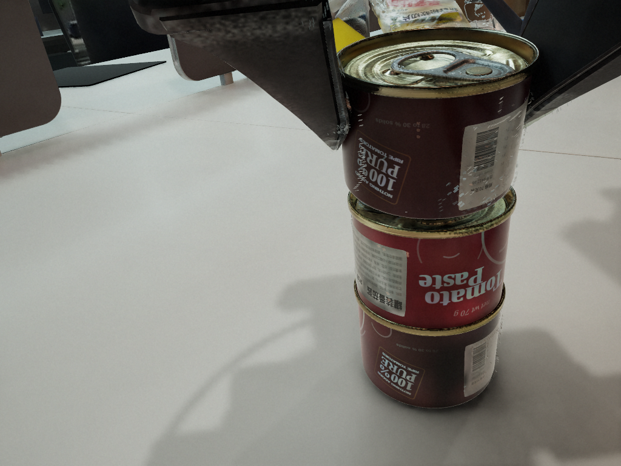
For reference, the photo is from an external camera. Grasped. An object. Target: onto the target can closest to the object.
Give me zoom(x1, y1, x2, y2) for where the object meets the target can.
zoom(281, 0, 621, 340)
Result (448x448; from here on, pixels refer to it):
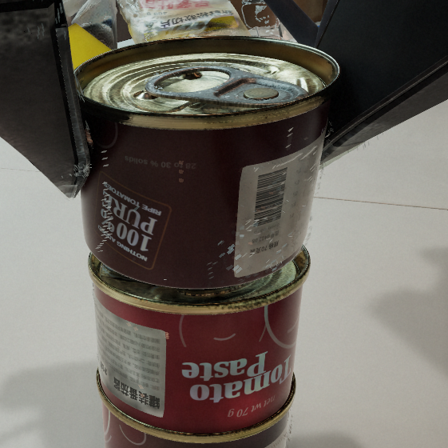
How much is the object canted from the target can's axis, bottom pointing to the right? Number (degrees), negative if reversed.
-2
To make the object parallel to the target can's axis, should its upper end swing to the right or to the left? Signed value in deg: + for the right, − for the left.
-2
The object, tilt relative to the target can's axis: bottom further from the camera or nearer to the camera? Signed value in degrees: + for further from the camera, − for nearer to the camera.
8
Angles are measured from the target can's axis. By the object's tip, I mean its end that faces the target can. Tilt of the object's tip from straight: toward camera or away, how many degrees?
Away, 8°
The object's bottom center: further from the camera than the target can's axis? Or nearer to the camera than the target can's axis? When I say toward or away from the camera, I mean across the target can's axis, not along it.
nearer
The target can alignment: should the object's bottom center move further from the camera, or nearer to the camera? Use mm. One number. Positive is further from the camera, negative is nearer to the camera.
2.9
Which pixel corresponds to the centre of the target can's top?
[194, 253]
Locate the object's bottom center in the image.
[192, 233]
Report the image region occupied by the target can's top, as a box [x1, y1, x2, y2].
[87, 215, 311, 304]
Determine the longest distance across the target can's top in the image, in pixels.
224
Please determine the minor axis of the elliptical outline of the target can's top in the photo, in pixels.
89
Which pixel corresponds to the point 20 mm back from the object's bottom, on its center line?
[196, 156]
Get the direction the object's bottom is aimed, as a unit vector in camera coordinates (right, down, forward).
[0.10, 0.80, 0.59]
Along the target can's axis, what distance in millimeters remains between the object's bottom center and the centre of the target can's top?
6.5 mm
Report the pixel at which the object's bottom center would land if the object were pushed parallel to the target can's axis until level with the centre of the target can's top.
[191, 257]
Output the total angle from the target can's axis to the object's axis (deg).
8
